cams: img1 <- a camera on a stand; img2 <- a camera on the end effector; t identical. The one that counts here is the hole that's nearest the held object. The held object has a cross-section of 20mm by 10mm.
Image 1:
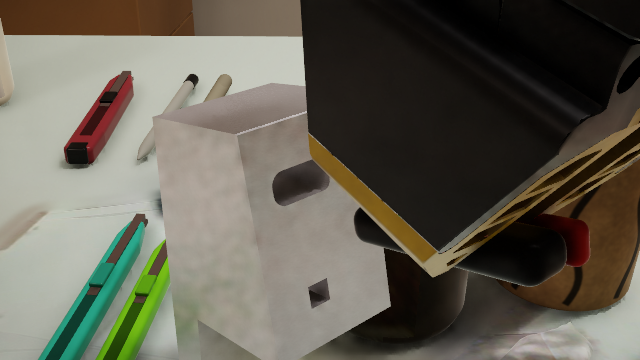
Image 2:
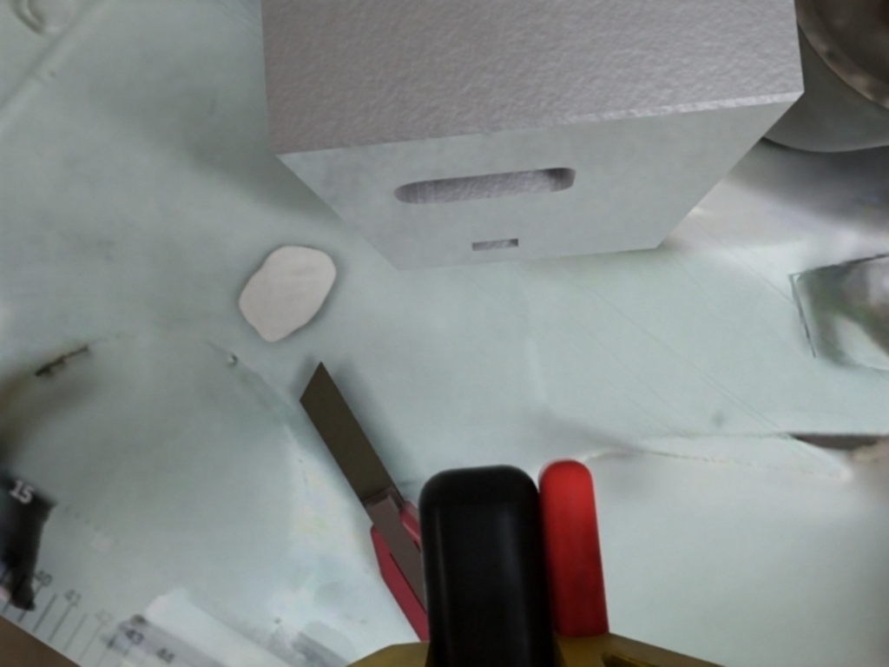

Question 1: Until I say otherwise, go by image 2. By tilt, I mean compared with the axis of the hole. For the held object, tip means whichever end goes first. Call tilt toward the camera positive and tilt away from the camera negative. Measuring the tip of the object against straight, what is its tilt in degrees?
-2°

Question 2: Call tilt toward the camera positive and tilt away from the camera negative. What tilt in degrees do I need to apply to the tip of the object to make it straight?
+2°

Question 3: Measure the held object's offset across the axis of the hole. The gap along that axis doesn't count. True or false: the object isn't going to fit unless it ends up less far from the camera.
True
